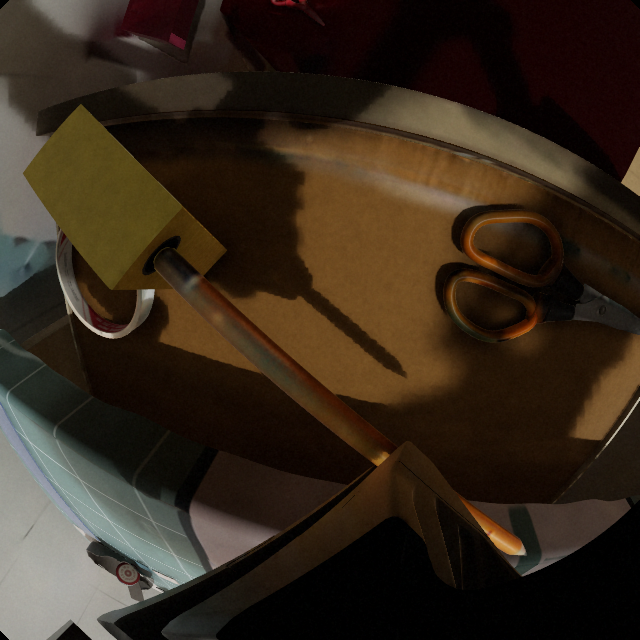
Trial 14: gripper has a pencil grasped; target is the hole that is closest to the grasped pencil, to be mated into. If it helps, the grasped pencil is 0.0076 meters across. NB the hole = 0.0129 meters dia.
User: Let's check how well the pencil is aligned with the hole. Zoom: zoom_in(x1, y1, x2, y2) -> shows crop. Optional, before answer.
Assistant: zoom_in(110, 190, 230, 310)
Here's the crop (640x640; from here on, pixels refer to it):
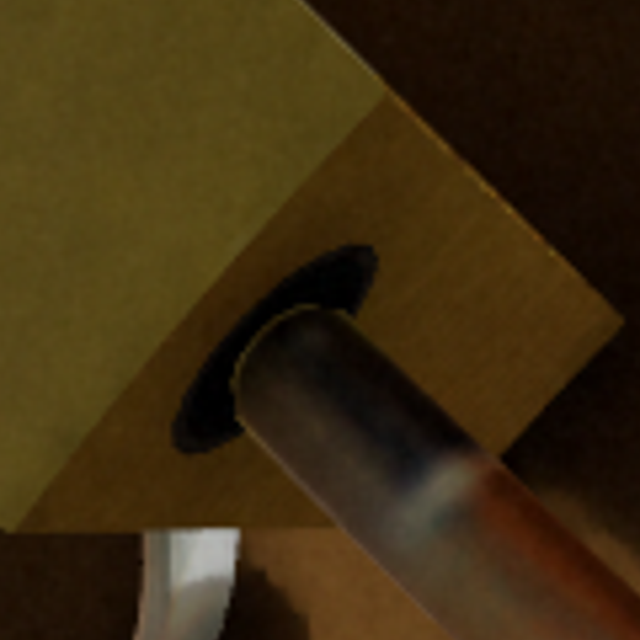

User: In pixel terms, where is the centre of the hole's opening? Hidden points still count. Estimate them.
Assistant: (276, 350)

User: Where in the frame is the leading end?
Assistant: (273, 348)

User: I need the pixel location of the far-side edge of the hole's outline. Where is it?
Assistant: (301, 376)

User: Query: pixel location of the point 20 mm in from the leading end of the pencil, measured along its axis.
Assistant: (543, 614)

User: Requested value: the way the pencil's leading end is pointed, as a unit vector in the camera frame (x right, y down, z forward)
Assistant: [-0.75, -0.67, -0.04]

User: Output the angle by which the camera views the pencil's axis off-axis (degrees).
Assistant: 62°

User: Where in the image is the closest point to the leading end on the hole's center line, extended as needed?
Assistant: (293, 368)

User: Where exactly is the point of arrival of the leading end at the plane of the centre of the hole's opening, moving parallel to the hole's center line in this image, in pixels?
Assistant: (255, 329)

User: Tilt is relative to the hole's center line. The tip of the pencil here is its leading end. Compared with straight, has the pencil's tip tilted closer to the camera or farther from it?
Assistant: Farther from the camera.

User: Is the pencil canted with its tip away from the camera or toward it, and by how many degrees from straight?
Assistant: Tip away from the camera, 9°

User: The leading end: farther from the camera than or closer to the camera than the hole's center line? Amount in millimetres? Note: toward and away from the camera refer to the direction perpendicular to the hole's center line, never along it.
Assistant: Closer, 4.8 mm

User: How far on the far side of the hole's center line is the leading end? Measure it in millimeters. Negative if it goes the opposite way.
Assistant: -4.8
